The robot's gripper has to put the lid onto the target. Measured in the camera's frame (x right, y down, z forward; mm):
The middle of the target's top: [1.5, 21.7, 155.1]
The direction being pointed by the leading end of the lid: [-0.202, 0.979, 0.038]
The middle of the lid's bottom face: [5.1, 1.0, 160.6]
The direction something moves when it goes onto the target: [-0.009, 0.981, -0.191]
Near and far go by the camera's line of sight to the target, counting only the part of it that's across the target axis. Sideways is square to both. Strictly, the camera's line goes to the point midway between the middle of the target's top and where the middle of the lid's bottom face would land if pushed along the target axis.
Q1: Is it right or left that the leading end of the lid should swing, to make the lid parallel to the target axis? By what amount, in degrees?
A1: 11° right

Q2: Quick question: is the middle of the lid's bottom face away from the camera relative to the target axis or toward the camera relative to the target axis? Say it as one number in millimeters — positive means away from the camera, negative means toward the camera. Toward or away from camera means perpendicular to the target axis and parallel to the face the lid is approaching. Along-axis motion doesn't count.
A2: 2

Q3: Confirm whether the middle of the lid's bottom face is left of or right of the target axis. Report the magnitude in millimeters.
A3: 3 mm right

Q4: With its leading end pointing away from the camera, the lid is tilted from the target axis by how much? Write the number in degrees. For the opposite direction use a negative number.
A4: 13
